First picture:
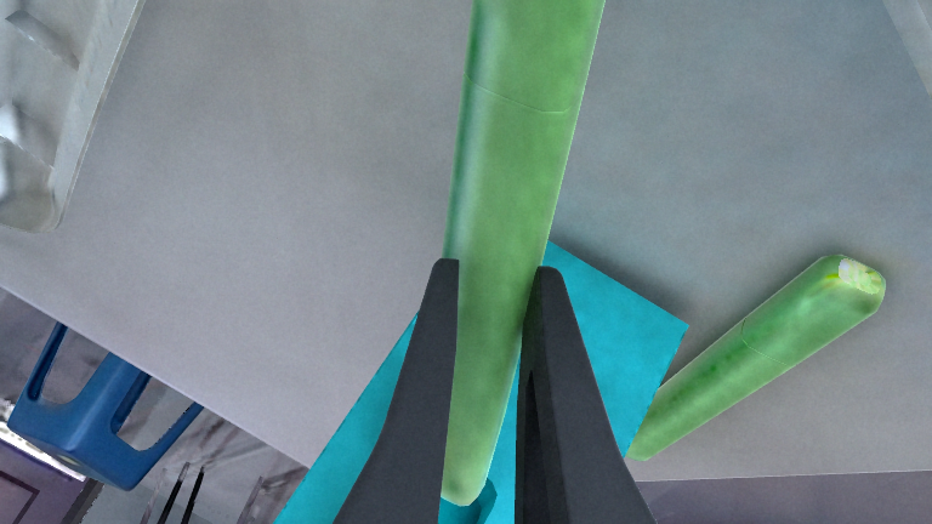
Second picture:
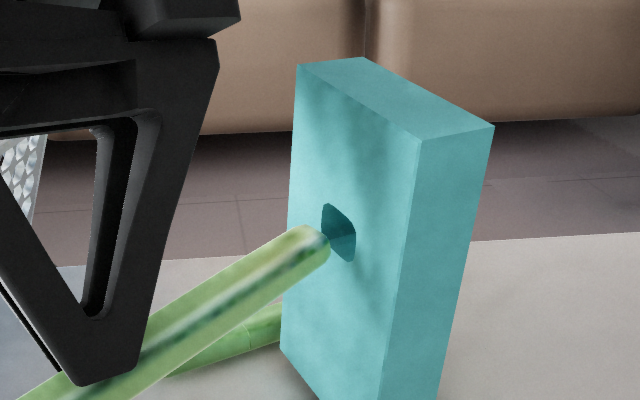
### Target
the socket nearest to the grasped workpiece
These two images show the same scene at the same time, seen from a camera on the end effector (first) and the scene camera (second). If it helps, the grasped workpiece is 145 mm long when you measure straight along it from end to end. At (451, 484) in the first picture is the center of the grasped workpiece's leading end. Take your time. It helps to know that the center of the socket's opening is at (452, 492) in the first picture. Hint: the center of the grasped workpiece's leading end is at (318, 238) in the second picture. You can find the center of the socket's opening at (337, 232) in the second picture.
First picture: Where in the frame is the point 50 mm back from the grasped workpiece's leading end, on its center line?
(475, 348)
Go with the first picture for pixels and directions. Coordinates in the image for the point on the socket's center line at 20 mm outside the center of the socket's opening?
(468, 473)
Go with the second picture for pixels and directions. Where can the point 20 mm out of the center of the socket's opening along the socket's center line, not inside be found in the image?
(280, 247)
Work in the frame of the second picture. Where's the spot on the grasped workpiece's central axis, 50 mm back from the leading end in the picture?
(178, 331)
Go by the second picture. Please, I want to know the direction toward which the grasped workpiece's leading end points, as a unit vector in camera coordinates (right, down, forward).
[0.73, -0.45, 0.52]
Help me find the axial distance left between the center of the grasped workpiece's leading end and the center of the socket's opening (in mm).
7.7 mm
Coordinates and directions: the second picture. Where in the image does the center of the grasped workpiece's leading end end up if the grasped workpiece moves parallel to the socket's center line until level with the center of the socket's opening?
(340, 232)
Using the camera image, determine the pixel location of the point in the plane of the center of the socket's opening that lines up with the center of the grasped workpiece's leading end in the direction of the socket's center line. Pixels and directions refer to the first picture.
(445, 491)
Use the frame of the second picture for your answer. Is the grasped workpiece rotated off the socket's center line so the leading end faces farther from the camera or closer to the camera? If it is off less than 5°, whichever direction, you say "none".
none
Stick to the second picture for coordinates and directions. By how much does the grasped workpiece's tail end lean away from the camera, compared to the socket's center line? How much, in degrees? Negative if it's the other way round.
-2
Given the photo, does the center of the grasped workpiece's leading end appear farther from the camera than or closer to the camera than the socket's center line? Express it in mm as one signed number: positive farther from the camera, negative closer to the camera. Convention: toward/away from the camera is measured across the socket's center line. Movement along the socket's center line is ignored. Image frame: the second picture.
-1.5
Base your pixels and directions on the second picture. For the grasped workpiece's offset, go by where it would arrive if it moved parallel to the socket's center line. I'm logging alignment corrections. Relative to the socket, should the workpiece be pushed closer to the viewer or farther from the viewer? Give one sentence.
It should be pushed farther from the viewer.
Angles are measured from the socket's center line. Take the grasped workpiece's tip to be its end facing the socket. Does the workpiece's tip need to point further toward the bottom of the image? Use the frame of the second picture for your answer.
Yes
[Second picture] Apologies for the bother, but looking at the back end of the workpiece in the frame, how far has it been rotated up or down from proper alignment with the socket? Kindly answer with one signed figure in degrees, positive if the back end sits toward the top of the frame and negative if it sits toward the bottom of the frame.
-16°
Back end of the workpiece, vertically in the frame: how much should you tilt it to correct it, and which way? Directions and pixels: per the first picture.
16°, down
